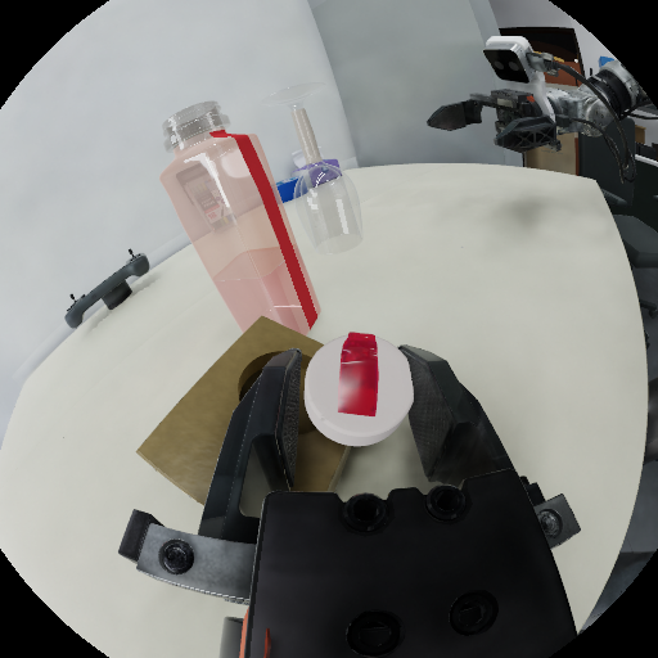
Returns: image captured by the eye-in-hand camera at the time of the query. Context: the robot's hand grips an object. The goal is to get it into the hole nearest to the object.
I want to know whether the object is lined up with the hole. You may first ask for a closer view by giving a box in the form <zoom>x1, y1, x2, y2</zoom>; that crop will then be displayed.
<zoom>170, 160, 530, 520</zoom>
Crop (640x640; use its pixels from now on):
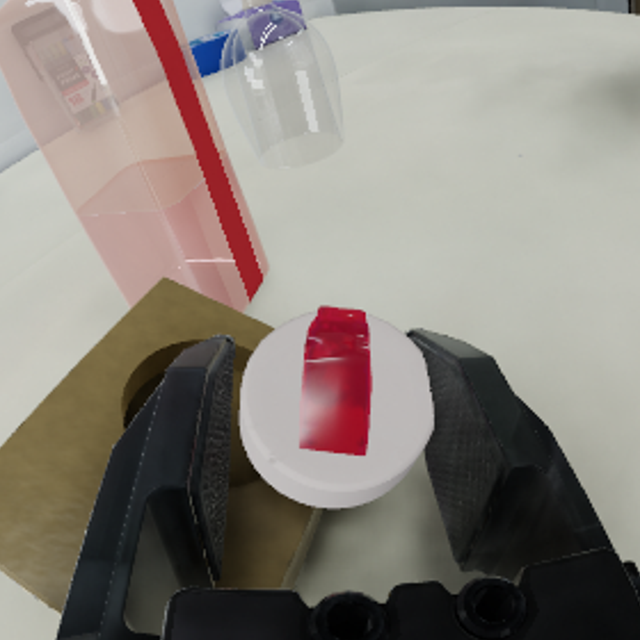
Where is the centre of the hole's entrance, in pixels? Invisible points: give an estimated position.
[212, 407]
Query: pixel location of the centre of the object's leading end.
[333, 416]
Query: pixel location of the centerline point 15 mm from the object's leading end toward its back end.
[342, 390]
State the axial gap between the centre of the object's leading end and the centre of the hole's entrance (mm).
10.0 mm
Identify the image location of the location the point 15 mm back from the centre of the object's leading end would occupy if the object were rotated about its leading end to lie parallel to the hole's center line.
[356, 374]
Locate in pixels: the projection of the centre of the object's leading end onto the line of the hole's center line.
[216, 381]
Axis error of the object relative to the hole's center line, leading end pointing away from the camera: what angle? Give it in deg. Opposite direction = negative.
17.1
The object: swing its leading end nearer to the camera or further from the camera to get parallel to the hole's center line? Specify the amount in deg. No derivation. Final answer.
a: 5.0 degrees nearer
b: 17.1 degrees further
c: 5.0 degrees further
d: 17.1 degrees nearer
d
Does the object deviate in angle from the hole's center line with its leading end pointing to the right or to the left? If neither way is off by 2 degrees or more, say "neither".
Right
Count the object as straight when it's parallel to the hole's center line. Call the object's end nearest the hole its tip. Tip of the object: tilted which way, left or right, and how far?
7.4° to the right
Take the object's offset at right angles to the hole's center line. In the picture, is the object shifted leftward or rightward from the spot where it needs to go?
It's shifted rightward.
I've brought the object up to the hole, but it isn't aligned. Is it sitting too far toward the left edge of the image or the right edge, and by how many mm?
The right edge, 26.1 mm
